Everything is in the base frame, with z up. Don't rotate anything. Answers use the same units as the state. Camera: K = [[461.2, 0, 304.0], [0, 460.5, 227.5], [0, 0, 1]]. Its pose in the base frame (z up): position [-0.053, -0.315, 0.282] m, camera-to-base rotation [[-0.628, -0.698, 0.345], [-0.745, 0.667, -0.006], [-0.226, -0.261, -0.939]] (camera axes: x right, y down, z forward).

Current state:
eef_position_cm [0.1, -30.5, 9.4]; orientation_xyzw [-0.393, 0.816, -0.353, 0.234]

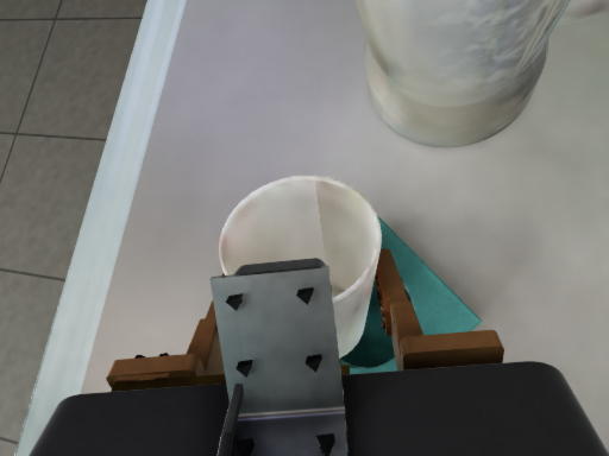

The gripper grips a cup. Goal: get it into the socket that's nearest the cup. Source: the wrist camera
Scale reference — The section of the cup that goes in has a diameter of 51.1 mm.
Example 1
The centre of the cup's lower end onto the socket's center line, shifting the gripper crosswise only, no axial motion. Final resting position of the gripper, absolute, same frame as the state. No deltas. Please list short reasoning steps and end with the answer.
Now at [0.1, -30.5, 9.4]
Move by [-0.8, -1.7, 0.0]
x: 0.1 - 0.8 = -0.7
y: -30.5 - 1.7 = -32.2
z: 9.4 + 0.0 = 9.4
Answer: [-0.7, -32.2, 9.4]
